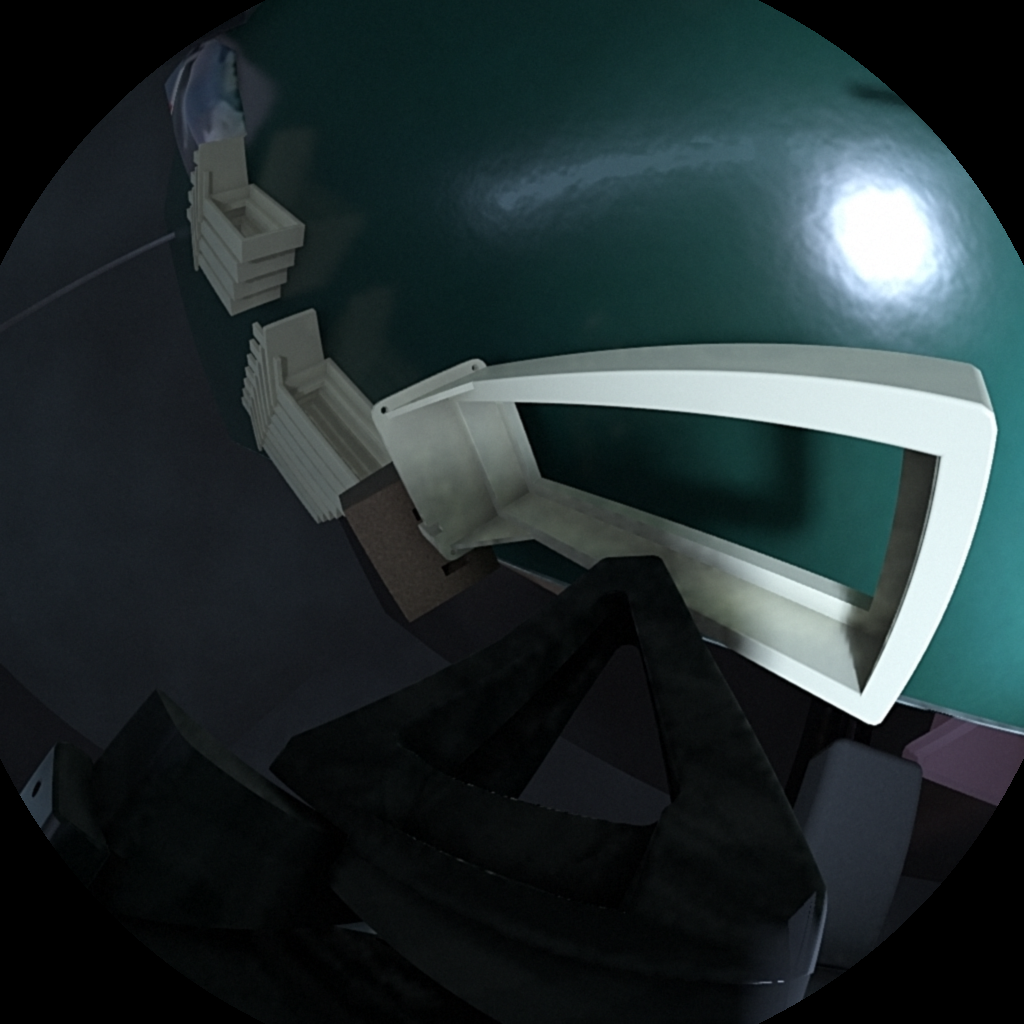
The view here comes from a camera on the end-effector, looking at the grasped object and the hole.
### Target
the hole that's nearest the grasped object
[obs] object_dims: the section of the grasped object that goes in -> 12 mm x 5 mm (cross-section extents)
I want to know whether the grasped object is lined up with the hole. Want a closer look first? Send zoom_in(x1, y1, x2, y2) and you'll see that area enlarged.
zoom_in(380, 470, 480, 570)
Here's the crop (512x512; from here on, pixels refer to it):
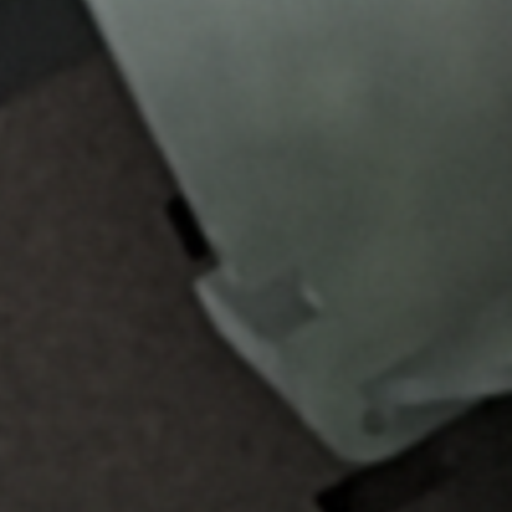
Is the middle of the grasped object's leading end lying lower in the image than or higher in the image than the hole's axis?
lower
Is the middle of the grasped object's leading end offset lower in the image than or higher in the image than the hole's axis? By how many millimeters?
lower, 4 mm
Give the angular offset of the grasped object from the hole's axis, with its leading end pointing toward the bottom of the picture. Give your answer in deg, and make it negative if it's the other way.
-1
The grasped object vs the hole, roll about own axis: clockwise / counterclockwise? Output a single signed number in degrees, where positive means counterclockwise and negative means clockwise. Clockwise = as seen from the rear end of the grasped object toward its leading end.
1
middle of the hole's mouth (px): (245, 196)
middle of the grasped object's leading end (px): (270, 267)
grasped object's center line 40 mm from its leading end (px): (477, 446)
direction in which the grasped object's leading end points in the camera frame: [-0.49, -0.25, 0.83]
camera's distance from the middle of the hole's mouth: 16.2 cm
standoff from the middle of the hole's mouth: 6 mm
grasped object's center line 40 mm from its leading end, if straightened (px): (461, 442)
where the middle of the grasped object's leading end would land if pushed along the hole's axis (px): (250, 248)
